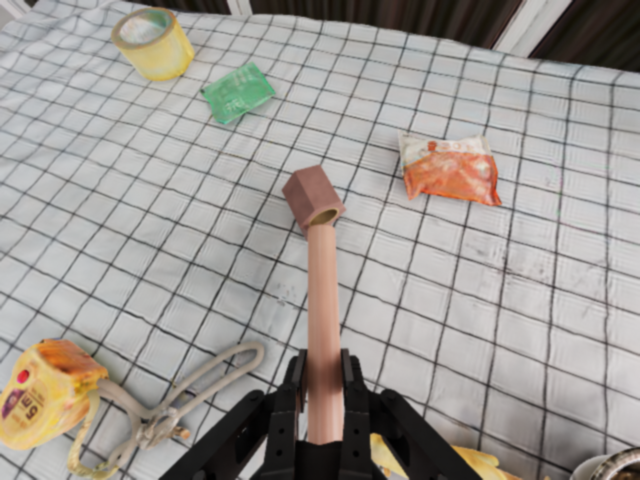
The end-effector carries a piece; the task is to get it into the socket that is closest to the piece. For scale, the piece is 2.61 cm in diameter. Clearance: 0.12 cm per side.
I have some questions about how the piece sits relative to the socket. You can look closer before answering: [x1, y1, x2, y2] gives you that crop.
[240, 170, 400, 330]
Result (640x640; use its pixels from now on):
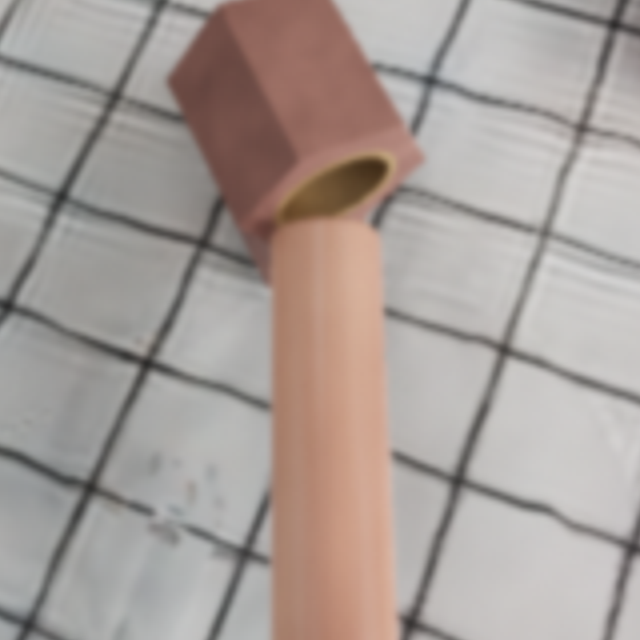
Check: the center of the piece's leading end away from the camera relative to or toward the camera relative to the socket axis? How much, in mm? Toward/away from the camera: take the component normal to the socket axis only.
Can't tell exactly from this view: probably between 2.0 mm toward and 10.0 mm away. I'd look again from closer, or from another side.
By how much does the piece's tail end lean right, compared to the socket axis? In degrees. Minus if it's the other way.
-24
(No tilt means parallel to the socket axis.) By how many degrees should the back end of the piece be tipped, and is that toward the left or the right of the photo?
24°, toward the right.
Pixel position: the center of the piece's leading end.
[325, 236]
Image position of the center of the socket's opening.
[335, 192]
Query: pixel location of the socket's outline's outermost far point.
[344, 211]
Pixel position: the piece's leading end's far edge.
[334, 254]
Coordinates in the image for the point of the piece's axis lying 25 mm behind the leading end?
[327, 337]
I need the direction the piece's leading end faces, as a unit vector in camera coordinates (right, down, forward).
[-0.02, -0.95, 0.32]
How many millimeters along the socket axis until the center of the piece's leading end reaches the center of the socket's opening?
8.2 mm
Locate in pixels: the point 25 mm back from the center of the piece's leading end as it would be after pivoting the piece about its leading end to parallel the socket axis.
[372, 327]
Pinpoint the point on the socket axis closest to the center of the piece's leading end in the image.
[350, 220]
